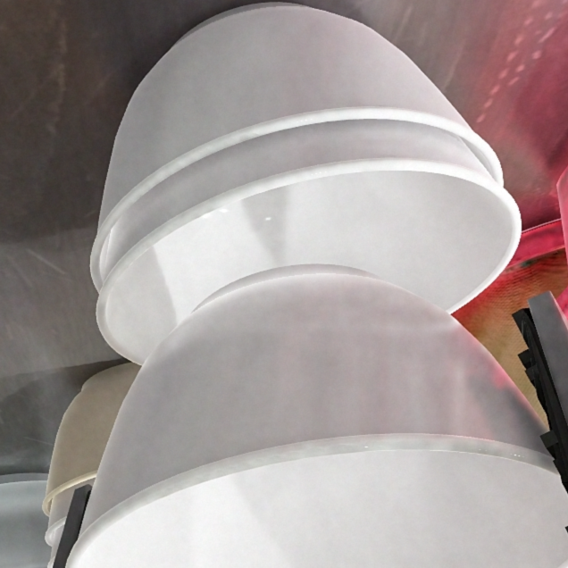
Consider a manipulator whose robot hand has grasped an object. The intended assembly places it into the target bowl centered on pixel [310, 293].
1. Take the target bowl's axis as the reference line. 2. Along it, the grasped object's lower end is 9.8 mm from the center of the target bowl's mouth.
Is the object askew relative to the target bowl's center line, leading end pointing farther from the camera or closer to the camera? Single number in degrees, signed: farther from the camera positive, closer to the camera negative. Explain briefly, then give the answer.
If it were straight, the object would be seen about 68° from end-on
It's seen about 55° from end-on
Its rear end leans 68 - 55 = 13° closer to the camera, so its leading end points farther from the camera
Answer: 13
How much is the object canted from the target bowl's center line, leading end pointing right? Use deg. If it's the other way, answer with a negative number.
4
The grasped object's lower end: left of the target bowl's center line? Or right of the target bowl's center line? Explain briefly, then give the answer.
Leading end at [296, 340], target bowl at [310, 293]
Gap along the axis ≈ 9.8 mm
Pushed straight in, it lands at [286, 299]
Its miss has a component of 24.8 px left
Scale that way ≈ 4.61 px/mm
Offset = 24.8 / 4.61 = 5.4 mm
Answer: Left
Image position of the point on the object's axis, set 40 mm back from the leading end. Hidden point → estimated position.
[324, 519]
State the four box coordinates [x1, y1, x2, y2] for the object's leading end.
[176, 262, 416, 403]
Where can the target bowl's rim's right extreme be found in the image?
[513, 242]
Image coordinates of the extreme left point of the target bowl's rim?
[114, 342]
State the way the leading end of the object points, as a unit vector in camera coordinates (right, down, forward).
[-0.08, -0.77, 0.63]
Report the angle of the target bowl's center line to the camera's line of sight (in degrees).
65°
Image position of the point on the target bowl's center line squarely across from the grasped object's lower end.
[320, 333]
